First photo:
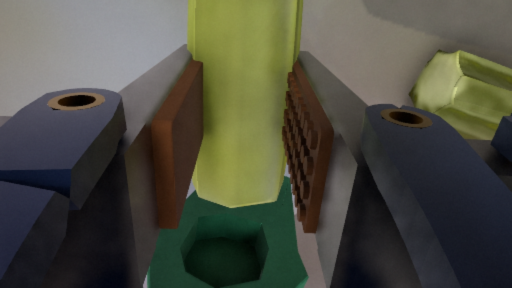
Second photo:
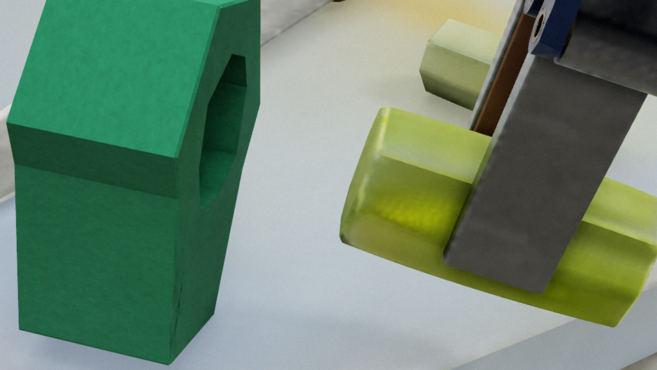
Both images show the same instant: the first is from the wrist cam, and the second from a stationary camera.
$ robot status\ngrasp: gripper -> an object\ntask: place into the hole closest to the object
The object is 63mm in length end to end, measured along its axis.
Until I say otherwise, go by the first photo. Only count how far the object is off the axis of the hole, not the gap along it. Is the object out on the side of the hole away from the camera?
Yes
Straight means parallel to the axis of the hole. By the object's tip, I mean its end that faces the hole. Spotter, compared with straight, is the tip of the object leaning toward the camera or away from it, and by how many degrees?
Toward the camera, 12°
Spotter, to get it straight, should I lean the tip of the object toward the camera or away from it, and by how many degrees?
Away from the camera, 12°
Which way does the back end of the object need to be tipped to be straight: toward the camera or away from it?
The back end needs to be tipped toward the camera.
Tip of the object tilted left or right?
Right
